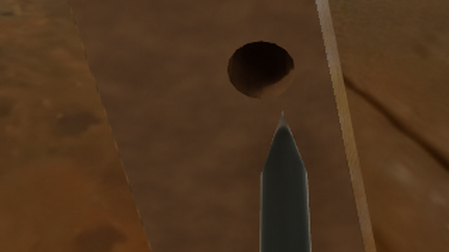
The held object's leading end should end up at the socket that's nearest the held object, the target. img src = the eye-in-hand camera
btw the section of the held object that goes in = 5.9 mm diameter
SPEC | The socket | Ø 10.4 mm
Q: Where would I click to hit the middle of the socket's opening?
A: (261, 70)
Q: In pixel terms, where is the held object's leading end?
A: (282, 110)
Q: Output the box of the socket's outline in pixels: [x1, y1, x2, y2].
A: [227, 41, 294, 98]
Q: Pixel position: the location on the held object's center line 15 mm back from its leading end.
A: (284, 193)
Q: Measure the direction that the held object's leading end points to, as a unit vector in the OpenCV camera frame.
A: [-0.06, -0.54, 0.84]
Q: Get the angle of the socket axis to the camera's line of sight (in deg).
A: 32
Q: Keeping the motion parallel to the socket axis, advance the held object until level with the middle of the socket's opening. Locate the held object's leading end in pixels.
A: (284, 61)
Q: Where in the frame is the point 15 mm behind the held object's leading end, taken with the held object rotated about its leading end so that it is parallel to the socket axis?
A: (279, 180)
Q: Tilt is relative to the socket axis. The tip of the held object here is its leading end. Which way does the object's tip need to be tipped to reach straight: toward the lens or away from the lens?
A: Away from the lens, by 8°.
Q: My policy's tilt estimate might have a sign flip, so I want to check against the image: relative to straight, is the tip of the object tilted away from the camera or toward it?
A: The tip is tilted toward the camera.
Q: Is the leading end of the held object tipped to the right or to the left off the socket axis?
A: Left
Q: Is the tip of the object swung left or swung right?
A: It's swung left.
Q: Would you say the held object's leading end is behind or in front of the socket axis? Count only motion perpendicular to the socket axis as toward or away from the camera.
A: In front
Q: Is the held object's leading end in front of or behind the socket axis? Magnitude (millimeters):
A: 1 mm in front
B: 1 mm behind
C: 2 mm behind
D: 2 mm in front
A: D
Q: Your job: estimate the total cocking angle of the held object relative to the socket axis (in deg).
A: 9
